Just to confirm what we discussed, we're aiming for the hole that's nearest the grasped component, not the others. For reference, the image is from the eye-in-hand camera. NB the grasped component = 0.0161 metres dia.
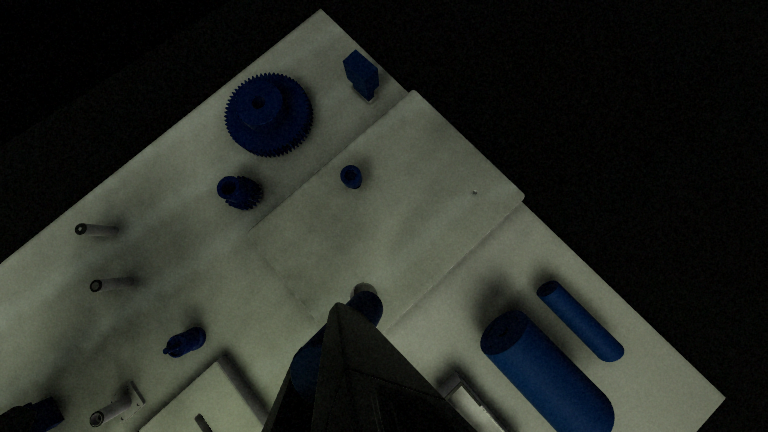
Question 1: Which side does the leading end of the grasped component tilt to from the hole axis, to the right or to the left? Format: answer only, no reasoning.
right
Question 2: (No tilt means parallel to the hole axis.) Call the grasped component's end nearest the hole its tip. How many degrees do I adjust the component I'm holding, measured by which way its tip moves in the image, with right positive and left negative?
-9°
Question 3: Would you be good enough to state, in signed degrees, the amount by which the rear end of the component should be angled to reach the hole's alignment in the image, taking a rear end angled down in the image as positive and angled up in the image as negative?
-8°
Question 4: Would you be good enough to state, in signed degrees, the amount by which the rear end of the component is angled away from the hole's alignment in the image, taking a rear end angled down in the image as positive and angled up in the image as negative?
+8°
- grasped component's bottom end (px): (366, 307)
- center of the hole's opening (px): (363, 296)
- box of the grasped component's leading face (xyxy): [350, 290, 383, 324]
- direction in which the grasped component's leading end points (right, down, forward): [0.20, 0.01, 0.98]
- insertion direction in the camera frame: [0.04, 0.15, 0.99]
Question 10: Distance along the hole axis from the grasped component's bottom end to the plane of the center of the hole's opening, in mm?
Unclear from nearly end-on: about 20 to 37 mm. A look from the side would help.
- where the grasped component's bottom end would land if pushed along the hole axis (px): (372, 294)
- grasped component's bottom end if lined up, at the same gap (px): (354, 310)
